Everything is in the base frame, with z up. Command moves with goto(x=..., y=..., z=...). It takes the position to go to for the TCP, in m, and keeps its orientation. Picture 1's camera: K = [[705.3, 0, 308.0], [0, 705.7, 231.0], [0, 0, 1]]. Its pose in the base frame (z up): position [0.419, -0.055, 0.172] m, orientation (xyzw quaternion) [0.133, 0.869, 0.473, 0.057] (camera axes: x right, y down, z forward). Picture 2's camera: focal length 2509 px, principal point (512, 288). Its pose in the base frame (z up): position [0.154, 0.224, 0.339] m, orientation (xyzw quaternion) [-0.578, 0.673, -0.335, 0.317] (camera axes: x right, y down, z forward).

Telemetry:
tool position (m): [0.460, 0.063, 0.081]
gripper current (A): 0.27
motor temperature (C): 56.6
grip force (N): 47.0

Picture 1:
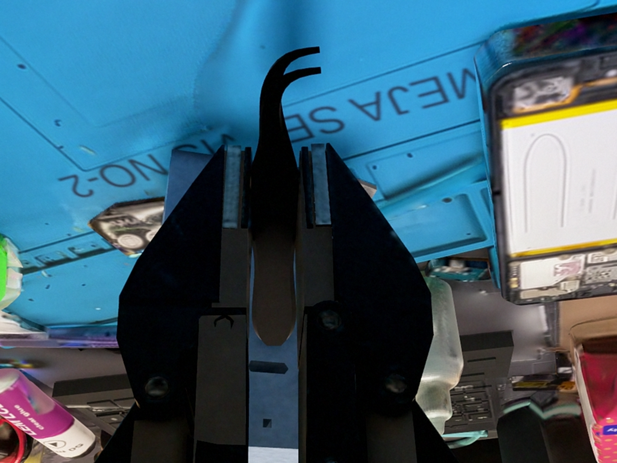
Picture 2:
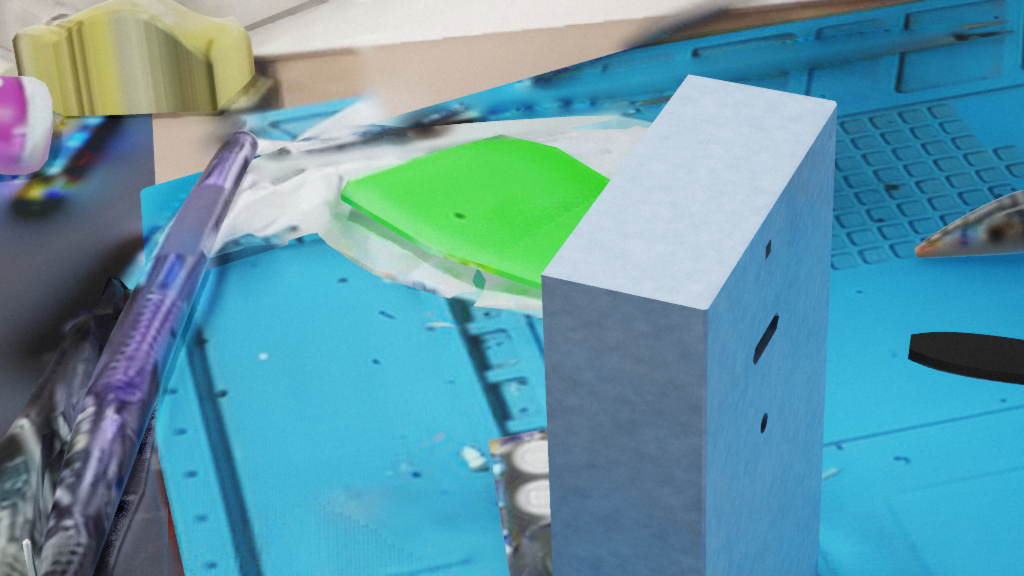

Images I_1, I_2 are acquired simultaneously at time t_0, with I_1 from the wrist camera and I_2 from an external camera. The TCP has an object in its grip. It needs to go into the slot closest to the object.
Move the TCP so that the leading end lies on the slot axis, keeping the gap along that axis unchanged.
goto(x=0.457, y=0.065, z=0.079)

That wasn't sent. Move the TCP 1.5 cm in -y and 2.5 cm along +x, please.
goto(x=0.485, y=0.048, z=0.081)

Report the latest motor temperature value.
56.6 C
